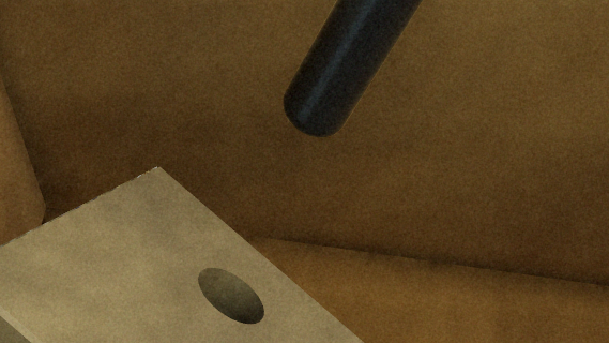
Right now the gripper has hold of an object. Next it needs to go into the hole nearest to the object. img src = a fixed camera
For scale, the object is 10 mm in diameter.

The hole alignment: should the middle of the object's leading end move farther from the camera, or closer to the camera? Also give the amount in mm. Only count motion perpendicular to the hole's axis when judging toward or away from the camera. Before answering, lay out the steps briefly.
Leading end at (306, 121), hole at (231, 295)
Gap along the axis ≈ 33.0 mm
Pushed straight in, it lands at (192, 276)
Its miss has a component of 7.9 px closer to the camera
Scale that way ≈ 3.11 px/mm
Offset = 7.9 / 3.11 = 2.5 mm
Answer: 2.5 mm farther
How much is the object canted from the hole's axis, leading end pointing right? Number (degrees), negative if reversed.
4
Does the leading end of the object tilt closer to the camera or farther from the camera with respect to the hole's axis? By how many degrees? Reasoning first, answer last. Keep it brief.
If it were straight, the object would be seen about 69° from end-on
It's seen about 54° from end-on
Its rear end leans 69 - 54 = 15° closer to the camera, so its leading end points farther from the camera
Answer: 15° farther
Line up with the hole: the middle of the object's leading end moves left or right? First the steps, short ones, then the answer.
Leading end at (306, 121), hole at (231, 295)
Gap along the axis ≈ 33.0 mm
Pushed straight in, it lands at (192, 276)
Its miss has a component of 42.8 px left
Scale that way ≈ 6.19 px/mm
Offset = 42.8 / 6.19 = 6.9 mm
Answer: Right
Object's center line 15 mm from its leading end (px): (352, 46)
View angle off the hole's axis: 60°
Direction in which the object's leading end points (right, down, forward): [-0.43, 0.59, 0.69]
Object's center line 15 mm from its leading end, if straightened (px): (365, 41)
